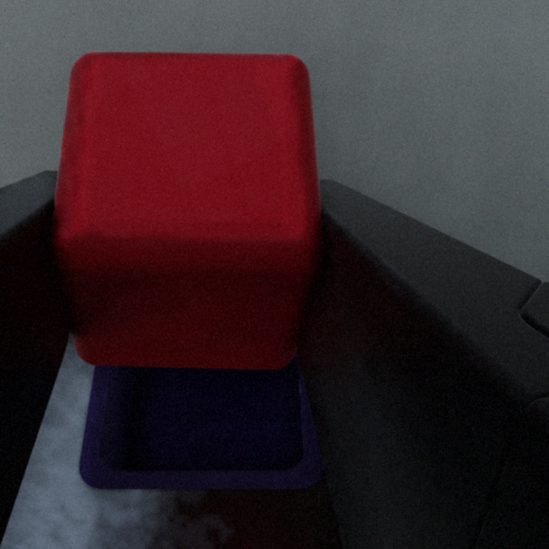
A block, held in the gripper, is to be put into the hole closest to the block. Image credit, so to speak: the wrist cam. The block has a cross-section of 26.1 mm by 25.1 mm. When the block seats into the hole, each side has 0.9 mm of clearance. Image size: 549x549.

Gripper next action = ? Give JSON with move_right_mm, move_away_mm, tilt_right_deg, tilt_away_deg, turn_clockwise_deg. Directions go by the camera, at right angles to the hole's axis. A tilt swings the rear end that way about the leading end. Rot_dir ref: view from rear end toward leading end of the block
{"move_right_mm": -0.3, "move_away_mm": -0.2, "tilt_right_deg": -5, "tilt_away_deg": 14, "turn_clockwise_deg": 1}

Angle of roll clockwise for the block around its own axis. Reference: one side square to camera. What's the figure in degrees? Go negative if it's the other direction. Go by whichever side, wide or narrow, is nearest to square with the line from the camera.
0

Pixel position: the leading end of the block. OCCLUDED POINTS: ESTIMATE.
[186, 274]

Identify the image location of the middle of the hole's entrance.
[202, 379]

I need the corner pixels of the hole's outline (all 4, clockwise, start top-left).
[120, 306], [295, 300], [305, 470], [96, 470]

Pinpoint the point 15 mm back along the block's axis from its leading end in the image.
[187, 207]

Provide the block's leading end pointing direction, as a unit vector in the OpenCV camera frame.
[0.02, 0.54, 0.84]

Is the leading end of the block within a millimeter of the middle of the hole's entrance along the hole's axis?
No

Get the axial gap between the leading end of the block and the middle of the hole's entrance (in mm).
22

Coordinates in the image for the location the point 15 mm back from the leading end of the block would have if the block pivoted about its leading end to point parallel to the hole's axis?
[169, 183]

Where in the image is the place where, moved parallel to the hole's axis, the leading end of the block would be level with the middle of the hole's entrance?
[204, 378]
